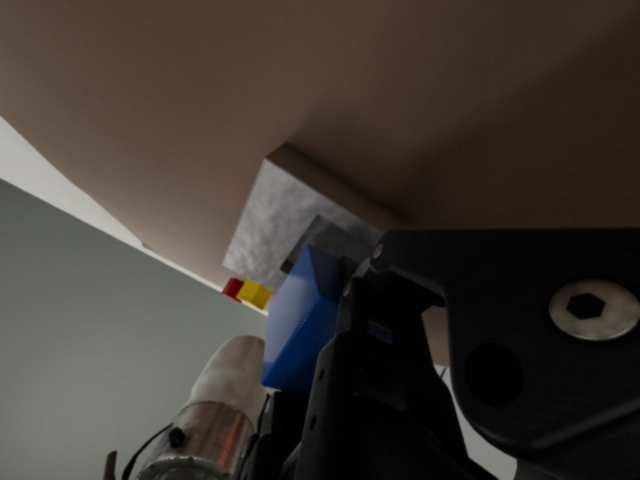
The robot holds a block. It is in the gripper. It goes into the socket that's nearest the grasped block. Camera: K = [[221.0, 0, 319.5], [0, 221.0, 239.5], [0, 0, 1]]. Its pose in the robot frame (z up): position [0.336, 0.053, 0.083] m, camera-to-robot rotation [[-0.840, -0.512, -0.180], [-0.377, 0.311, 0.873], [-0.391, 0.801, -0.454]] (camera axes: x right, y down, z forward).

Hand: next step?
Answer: Tilt the block's tail end 16 degrees to the left and 16 degrees further from the camera, pivoting on its leading end. Shift the block 2.7 mm to the right and 11.0 mm nearer to the camera. Then push it straight in.
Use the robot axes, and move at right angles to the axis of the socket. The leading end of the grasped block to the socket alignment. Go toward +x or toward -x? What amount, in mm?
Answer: 2.0 mm +x
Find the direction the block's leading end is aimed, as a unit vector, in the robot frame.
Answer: [0.14, 0.74, -0.66]
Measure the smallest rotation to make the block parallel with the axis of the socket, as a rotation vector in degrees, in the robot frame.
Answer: [-21, 8, 4]
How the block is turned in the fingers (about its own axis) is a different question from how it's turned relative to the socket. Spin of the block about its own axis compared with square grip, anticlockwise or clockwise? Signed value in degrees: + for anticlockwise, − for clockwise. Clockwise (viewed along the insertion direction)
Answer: -1
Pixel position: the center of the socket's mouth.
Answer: [332, 265]
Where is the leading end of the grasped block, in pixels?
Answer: [322, 291]
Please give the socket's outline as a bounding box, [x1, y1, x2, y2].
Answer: [278, 213, 394, 304]
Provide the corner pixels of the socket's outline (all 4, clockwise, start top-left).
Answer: [317, 213], [394, 261], [343, 304], [278, 269]
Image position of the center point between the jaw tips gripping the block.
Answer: [332, 301]
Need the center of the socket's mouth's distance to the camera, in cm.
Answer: 14.1 cm
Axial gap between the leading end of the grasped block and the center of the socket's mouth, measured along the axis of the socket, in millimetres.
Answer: 13.1 mm
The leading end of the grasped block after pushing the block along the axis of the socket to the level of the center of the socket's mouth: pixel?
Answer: [325, 276]
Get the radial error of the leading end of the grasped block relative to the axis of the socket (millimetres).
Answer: 11.3
